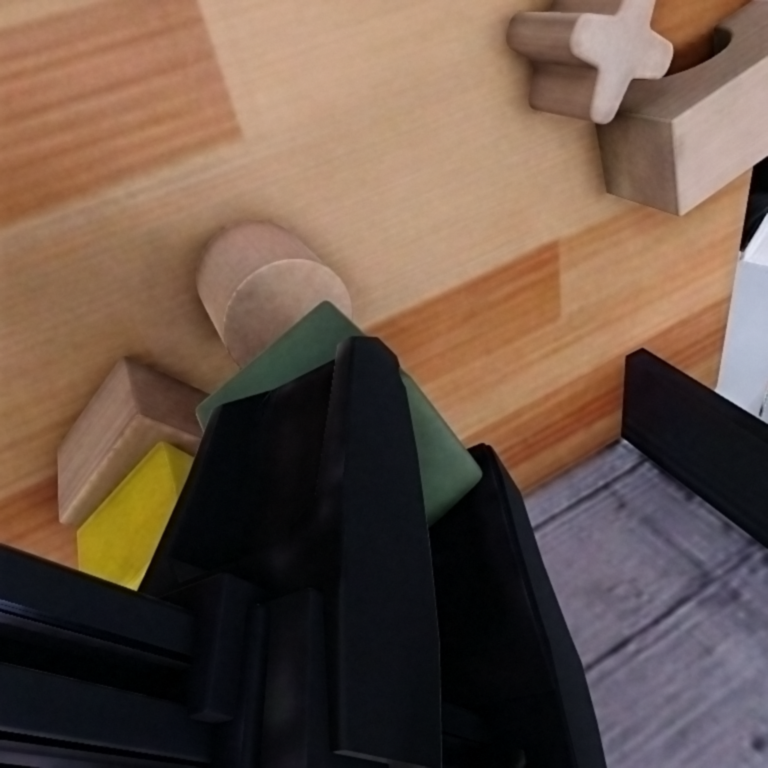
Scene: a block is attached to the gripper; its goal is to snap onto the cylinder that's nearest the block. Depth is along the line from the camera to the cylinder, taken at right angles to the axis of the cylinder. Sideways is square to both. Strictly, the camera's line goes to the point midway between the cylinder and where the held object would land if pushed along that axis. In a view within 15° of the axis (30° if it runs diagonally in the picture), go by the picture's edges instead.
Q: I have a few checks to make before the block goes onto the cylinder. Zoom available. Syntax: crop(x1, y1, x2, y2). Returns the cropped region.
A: crop(50, 140, 470, 560)
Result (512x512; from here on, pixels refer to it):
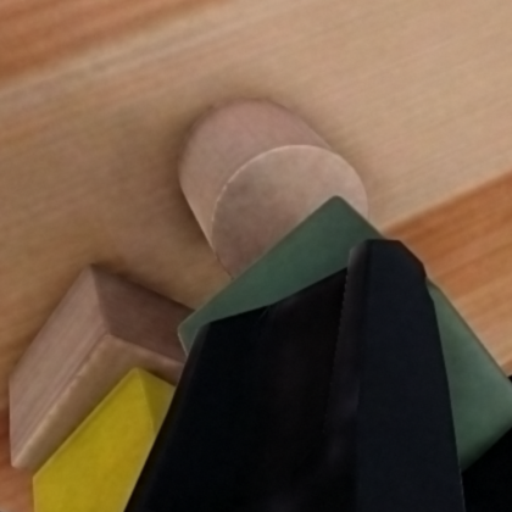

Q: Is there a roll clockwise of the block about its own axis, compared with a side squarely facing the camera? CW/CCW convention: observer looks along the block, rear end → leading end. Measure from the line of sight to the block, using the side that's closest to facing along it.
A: no

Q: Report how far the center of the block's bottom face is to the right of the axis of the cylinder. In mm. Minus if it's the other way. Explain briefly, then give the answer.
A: Leading end at (313, 317), cylinder at (294, 224)
Gap along the axis ≈ 27.4 mm
Pushed straight on, it lands at (258, 236)
Its miss has a component of 36.3 px to the left
Scale that way ≈ 5.85 px/mm
Offset = 36.3 / 5.85 = 6.2 mm
Final answer: -6.2
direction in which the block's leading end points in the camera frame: [-0.43, -0.47, 0.77]
